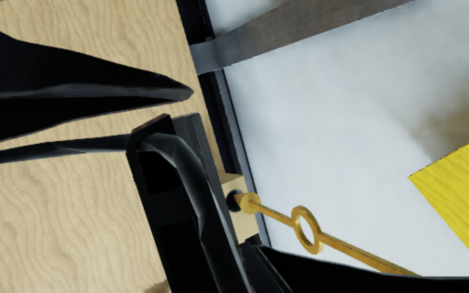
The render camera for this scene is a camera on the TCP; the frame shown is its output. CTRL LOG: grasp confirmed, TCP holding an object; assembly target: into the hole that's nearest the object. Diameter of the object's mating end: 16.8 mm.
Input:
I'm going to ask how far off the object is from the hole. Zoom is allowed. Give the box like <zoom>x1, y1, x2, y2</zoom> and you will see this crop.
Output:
<zoom>200, 150, 300, 250</zoom>
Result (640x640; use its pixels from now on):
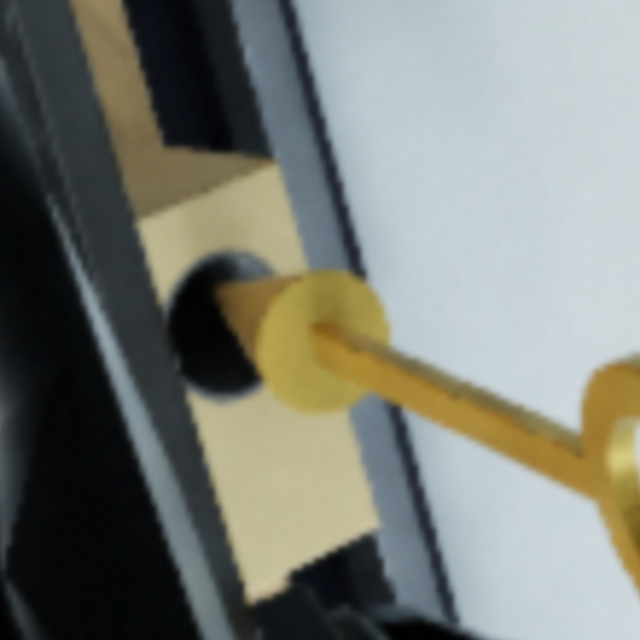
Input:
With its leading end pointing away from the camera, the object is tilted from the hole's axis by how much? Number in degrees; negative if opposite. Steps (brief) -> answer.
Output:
If it were straight, the object would be seen about 30° from end-on
It's seen about 23° from end-on
Its tail end leans 30 - 23 = 7° toward the camera, so its leading end points away from the camera
Answer: 7
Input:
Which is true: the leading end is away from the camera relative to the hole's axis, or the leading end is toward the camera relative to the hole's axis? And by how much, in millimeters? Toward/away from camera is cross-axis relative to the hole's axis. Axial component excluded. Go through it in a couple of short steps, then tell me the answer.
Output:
Leading end at [220, 293], hole at [227, 326]
Gap along the axis ≈ 2.4 mm
Pushed straight in, it lands at [211, 291]
Its miss has a component of 23.1 px toward the camera
Scale that way ≈ 6.7 px/mm
Offset = 23.1 / 6.7 = 3.4 mm
Answer: toward, 3.4 mm
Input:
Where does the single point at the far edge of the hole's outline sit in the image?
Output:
[284, 338]
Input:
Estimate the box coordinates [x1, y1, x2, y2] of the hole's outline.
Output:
[167, 257, 286, 395]
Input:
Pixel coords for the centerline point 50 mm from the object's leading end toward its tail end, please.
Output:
[381, 369]
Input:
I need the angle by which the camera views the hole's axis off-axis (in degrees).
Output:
30°
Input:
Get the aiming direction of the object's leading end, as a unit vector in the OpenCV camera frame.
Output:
[-0.35, -0.05, 0.93]
